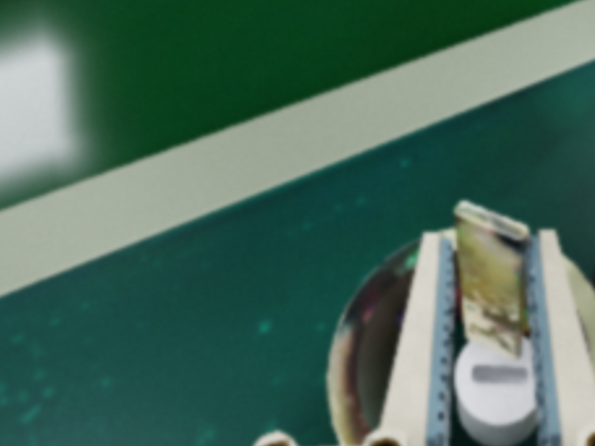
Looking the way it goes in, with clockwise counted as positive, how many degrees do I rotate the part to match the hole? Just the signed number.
-22

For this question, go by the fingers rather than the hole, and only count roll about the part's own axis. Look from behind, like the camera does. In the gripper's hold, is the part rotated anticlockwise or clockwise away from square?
It's rotated clockwise by 26 degrees.

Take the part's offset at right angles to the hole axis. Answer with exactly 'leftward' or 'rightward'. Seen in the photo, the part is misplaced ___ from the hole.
leftward
